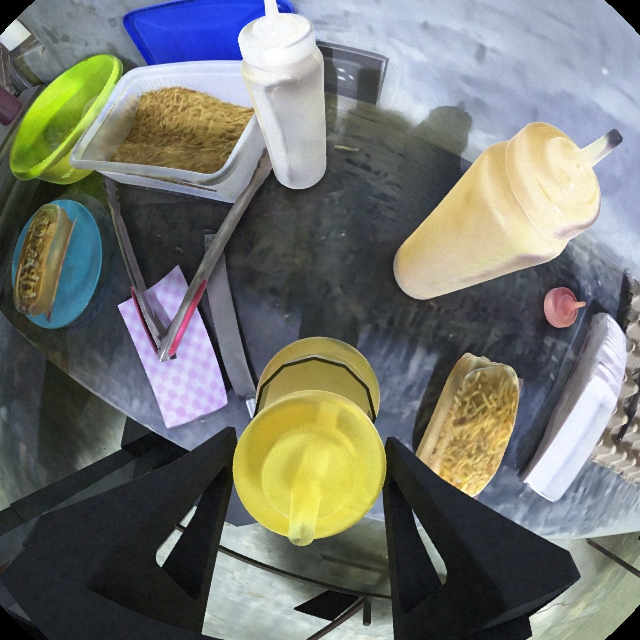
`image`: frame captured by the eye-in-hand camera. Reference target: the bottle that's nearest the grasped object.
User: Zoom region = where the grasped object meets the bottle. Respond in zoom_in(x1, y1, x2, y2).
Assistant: zoom_in(140, 280, 470, 610)
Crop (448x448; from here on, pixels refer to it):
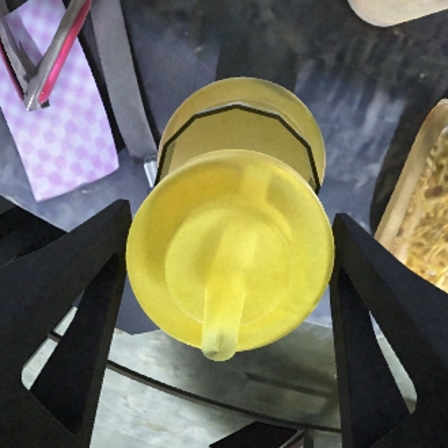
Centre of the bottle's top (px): [236, 187]
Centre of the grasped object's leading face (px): [231, 244]
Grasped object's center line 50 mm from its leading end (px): [220, 338]
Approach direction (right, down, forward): [0.03, 0.06, 1.00]
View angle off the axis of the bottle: 16.0°
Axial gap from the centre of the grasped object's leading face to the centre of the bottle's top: 9.5 mm
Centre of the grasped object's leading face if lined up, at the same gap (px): [235, 196]
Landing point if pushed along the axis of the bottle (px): [233, 232]
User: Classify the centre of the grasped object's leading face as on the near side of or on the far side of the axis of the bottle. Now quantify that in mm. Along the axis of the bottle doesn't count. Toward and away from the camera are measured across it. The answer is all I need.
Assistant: Far side, 14.6 mm
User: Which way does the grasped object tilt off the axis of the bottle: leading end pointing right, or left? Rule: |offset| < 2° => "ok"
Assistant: ok
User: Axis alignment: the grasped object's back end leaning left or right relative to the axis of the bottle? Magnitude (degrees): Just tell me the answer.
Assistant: Right, 0.8°
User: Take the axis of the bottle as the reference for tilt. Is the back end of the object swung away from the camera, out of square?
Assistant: No
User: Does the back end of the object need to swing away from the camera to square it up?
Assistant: Yes
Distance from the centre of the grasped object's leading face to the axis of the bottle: 14.7 mm
